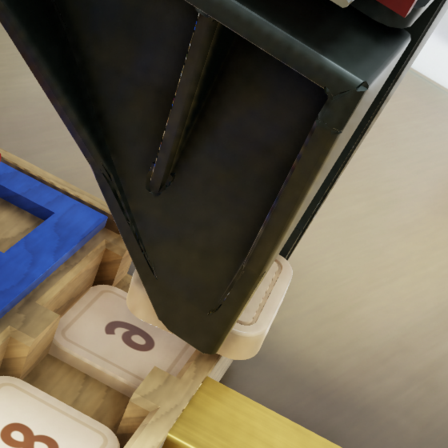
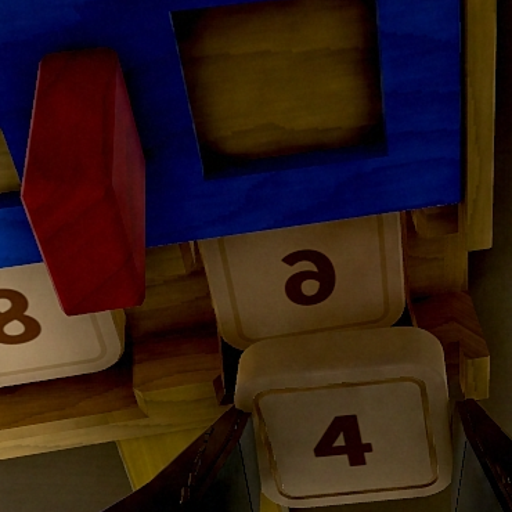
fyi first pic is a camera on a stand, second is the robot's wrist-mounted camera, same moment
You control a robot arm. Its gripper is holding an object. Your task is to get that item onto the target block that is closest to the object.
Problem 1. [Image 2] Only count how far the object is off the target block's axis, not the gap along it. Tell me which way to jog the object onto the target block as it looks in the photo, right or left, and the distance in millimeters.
Left, 2.8 millimeters
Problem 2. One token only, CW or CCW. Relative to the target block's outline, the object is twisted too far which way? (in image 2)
CCW
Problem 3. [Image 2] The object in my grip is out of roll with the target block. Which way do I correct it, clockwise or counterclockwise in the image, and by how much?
Clockwise, by 3°.
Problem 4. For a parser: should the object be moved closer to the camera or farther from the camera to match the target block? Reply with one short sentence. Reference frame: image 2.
It should be moved closer to the camera.
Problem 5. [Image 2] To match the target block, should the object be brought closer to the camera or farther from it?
Closer
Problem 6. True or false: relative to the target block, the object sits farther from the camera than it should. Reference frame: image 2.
True
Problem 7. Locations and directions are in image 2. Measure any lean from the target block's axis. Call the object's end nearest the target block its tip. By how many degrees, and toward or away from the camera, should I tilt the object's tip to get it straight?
2 degrees, toward the camera.
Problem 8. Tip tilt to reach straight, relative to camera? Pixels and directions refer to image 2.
2° toward the camera.
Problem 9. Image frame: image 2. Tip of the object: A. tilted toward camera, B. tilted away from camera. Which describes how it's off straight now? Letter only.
B
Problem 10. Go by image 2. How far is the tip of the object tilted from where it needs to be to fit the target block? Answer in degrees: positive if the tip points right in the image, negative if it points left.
+9°
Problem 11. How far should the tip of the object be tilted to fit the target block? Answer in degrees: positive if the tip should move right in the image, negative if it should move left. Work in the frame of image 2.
-9°
